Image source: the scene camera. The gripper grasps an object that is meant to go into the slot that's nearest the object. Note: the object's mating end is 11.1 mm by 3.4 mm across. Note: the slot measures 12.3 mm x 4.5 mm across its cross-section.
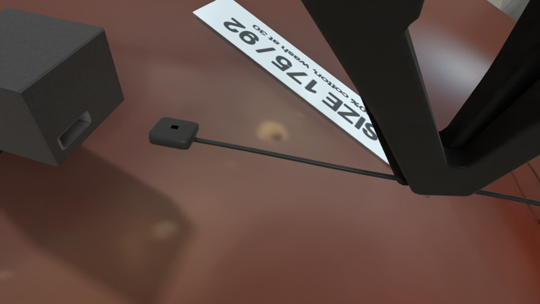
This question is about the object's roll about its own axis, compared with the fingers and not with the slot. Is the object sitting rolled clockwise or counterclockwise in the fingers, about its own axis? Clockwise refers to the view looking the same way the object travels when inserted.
clockwise
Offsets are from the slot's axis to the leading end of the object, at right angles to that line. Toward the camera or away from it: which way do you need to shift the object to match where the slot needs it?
Away
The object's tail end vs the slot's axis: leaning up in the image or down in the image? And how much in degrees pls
4 degrees up
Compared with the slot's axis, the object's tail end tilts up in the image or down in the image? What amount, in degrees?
4 degrees up
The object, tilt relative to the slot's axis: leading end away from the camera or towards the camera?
towards
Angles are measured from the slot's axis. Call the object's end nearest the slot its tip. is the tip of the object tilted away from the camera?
no
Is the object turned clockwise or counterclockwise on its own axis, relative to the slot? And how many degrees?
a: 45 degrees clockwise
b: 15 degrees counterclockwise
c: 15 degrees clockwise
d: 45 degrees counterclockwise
c
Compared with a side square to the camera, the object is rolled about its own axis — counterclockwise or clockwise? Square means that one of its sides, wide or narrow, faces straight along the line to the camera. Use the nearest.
counterclockwise
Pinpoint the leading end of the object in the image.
(154, 128)
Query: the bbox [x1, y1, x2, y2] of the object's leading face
[145, 114, 162, 144]
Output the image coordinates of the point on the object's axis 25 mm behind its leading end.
(246, 146)
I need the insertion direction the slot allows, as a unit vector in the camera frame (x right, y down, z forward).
[-0.95, -0.24, 0.18]
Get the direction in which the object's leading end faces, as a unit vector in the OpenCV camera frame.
[-0.98, -0.19, 0.05]
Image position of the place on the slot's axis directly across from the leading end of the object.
(160, 153)
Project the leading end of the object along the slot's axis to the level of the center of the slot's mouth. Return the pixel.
(63, 105)
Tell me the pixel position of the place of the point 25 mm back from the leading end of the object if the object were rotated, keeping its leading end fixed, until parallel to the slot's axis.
(242, 151)
